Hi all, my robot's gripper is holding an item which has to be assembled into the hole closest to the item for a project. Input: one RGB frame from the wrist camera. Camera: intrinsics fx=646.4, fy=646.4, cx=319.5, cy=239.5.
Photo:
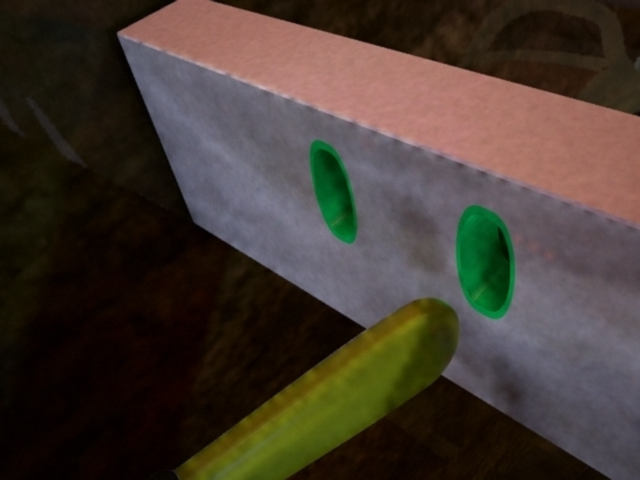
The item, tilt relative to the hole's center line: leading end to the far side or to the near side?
Near side
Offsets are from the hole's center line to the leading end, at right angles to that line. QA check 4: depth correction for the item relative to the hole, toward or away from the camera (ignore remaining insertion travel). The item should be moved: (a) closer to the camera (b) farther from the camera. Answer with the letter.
a
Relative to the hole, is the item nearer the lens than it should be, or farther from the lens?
Farther
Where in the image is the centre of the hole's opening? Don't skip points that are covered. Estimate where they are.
[484, 266]
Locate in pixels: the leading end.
[456, 320]
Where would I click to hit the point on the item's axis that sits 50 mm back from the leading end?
[232, 470]
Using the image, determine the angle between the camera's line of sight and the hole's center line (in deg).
55°
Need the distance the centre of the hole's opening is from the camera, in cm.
12.8 cm
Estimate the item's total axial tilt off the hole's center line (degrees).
14°
